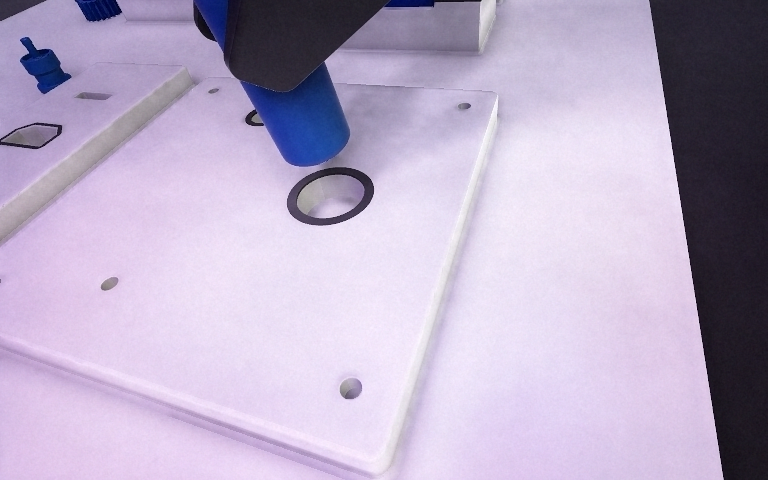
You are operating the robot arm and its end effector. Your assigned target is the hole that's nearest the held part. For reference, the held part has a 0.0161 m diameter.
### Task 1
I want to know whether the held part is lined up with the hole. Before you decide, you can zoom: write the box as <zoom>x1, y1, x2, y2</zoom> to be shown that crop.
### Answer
<zoom>200, 40, 430, 270</zoom>
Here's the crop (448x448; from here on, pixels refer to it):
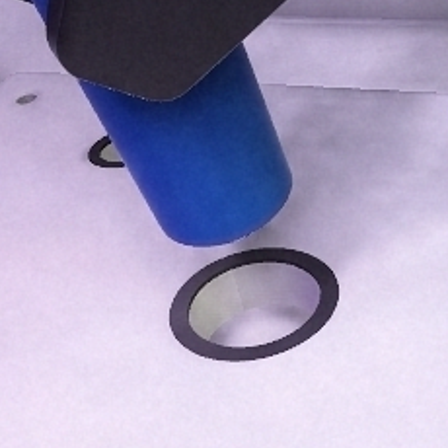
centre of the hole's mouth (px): (253, 300)
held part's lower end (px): (225, 198)
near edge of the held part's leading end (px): (239, 243)
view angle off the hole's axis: 51°
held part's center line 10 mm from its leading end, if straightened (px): (203, 118)
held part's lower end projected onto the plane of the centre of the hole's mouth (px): (254, 301)
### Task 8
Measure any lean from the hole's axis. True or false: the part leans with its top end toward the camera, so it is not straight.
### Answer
True
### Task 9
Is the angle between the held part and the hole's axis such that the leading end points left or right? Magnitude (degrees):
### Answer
8° right
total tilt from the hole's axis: 10°
